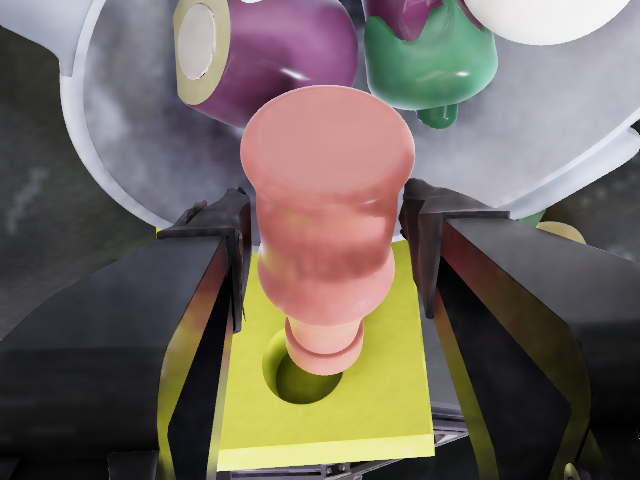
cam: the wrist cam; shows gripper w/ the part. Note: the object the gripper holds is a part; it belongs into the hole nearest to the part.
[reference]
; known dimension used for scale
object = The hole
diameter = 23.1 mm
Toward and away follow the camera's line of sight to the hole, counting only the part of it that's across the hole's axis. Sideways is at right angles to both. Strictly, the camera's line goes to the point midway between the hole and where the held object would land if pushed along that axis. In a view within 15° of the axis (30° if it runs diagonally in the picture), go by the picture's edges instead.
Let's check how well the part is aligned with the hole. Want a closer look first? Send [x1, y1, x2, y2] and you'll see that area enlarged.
[110, 120, 460, 470]
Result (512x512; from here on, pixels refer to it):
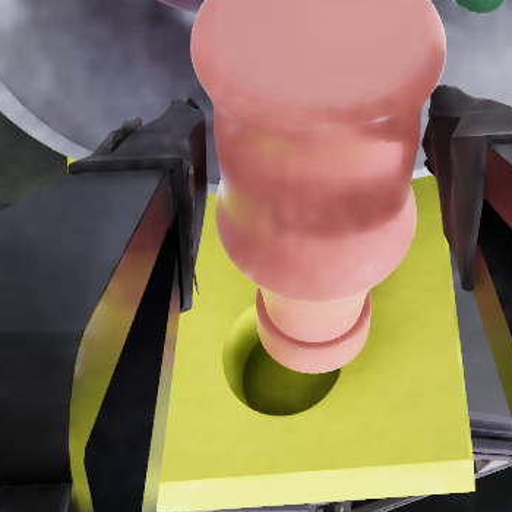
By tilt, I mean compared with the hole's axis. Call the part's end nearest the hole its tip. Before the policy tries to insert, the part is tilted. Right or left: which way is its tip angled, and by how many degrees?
Left, 14 degrees
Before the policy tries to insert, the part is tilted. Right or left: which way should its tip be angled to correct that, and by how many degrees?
Right, 14 degrees
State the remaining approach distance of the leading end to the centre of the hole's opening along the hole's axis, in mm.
7.0 mm
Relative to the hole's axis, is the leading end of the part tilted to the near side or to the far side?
near side
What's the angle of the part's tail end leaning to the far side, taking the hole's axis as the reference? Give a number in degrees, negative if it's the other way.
7
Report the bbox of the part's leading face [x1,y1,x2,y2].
[257, 278, 368, 376]
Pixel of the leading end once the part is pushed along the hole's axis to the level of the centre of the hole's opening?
(318, 336)
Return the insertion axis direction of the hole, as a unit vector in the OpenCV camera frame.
[0.15, 0.42, 0.89]
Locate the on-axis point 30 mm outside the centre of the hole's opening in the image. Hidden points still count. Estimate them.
(250, 305)
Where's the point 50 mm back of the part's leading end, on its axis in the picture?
(316, 152)
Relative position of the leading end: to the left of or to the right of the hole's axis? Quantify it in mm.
right, 7.6 mm
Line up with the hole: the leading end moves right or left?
left
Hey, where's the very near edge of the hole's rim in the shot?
(312, 407)
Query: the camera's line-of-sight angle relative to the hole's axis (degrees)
18°
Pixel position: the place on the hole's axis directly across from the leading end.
(275, 344)
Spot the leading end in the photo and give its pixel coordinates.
(313, 325)
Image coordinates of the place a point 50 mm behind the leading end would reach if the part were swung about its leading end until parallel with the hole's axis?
(259, 221)
